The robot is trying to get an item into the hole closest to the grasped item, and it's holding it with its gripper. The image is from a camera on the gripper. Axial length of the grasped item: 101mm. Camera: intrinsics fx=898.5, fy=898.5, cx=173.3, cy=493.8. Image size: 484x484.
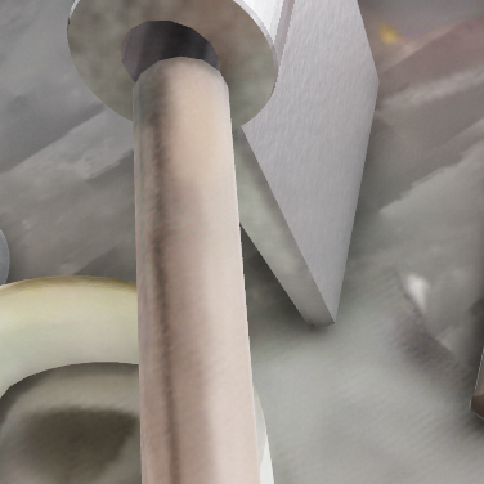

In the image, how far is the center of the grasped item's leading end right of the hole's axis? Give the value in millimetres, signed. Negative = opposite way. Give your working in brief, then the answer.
Leading end at (180, 97), hole at (170, 62)
Gap along the axis ≈ 4.4 mm
Pushed straight in, it lands at (188, 66)
Its miss has a component of 18.0 px right
Scale that way ≈ 8.67 px/mm
Offset = 18.0 / 8.67 = 2.1 mm
Answer: 2.1
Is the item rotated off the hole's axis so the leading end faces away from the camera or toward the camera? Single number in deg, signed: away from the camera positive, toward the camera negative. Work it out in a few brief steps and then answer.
If it were straight, the item would be seen about 50° from end-on
It's seen about 42° from end-on
Its rear end leans 50 - 42 = 8° toward the camera, so its leading end points away from the camera
Answer: 8
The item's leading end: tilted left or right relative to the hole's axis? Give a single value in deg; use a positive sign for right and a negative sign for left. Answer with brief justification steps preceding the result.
Leading end at (180, 97)
30 mm back along its center line: (191, 315)
If it were straight, that would be at (119, 326)
The difference has a component of 65.2 px right
At about 9.71 px/mm, that's 65.2 / 9.71 = 6.7 mm
Its rear end leans asin(6.7 / 30) = 13° that way, so its leading end points left
Answer: -13
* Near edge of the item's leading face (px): (189, 56)
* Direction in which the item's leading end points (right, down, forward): [-0.04, -0.91, 0.40]
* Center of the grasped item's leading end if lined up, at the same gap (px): (162, 93)
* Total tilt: 16°
